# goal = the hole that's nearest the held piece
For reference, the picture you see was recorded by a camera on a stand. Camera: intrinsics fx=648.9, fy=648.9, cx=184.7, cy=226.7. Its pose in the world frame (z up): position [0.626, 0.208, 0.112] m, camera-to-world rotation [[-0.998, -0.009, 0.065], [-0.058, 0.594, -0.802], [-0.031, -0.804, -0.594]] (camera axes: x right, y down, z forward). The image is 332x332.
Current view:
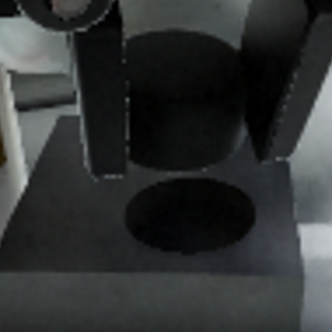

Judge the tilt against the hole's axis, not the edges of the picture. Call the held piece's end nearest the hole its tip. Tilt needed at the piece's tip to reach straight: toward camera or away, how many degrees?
Toward, 8.6°

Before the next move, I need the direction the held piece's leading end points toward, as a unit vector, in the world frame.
[0.07, -0.14, -0.99]

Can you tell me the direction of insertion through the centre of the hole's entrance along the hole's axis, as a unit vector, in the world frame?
[0.00, 0.00, -1.00]

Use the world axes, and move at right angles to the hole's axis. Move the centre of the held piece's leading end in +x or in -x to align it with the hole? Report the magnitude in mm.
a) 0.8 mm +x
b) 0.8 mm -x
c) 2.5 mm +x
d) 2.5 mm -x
d

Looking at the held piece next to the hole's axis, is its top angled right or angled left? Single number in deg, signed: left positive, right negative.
-3.1

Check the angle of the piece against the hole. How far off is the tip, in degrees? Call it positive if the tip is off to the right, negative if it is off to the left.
-3.1°

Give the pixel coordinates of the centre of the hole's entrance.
(189, 212)

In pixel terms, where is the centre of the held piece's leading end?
(174, 127)

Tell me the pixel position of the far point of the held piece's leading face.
(174, 88)

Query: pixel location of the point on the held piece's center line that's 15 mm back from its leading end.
(175, 62)

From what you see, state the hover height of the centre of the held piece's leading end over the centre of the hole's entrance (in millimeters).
22.1 mm

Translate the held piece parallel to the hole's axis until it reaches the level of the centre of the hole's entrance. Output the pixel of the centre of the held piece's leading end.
(178, 215)
